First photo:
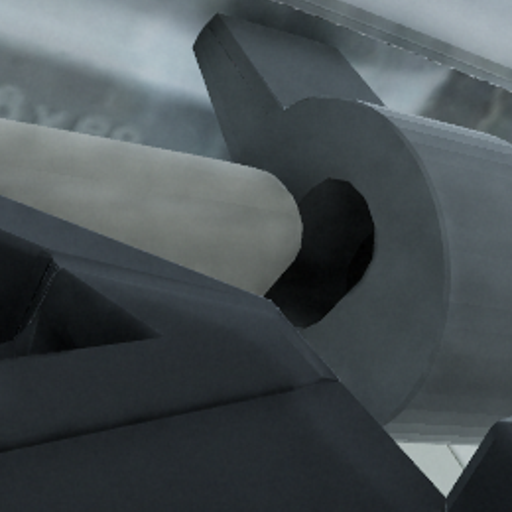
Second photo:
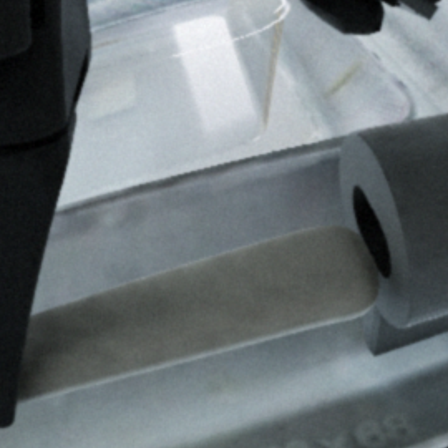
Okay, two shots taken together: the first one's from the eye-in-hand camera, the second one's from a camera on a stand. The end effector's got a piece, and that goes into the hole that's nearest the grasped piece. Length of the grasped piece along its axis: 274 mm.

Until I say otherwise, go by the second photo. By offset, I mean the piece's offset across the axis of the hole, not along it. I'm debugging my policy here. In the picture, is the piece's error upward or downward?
Downward
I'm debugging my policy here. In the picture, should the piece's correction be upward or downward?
Upward
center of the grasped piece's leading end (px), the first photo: (272, 248)
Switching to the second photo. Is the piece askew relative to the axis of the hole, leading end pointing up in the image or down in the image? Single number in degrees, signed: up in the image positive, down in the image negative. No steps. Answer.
1
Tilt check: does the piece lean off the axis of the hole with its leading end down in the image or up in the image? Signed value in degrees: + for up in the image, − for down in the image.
1
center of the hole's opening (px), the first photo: (314, 254)
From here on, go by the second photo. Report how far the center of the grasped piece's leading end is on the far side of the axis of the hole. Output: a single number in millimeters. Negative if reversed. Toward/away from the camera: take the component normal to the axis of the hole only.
0.2
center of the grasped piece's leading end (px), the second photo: (370, 262)
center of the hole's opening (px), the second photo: (370, 231)
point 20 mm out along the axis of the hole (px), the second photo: (292, 251)
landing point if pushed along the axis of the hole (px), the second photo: (378, 259)
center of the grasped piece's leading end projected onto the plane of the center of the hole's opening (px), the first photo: (282, 249)
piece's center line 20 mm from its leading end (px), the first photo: (172, 231)
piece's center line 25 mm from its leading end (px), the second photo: (272, 290)
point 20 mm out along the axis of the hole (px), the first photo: (213, 238)
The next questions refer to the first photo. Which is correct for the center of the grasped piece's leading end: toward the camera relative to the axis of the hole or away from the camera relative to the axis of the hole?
away
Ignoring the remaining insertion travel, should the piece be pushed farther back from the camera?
No.
